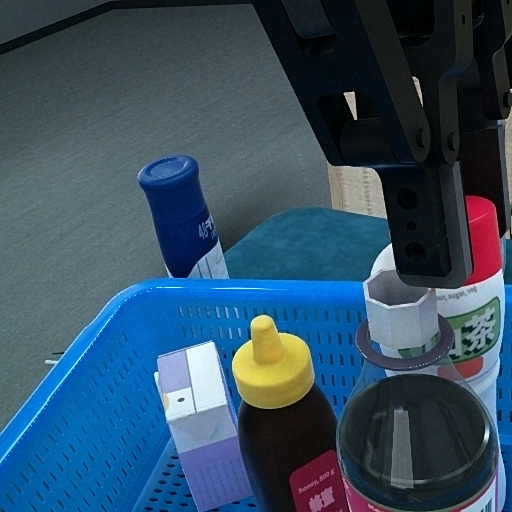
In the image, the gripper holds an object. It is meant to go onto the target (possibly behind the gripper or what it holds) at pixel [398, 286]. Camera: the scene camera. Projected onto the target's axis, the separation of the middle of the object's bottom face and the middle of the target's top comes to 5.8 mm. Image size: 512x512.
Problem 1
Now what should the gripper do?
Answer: Swing the object's back end 5° to the right and 11° nearer to the camera, pivoting on its lower end. Move the object 18 mm to the left. Then slide it straight on.
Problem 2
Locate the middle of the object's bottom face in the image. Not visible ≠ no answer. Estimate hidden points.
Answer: (453, 268)
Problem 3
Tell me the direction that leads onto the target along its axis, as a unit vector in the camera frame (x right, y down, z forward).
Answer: [0.20, 0.83, 0.52]
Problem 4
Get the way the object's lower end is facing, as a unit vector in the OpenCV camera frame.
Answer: [0.24, 0.91, 0.33]
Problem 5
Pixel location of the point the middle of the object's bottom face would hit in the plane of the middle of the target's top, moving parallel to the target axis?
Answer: (454, 282)
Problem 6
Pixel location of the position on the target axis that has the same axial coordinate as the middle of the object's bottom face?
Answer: (396, 272)
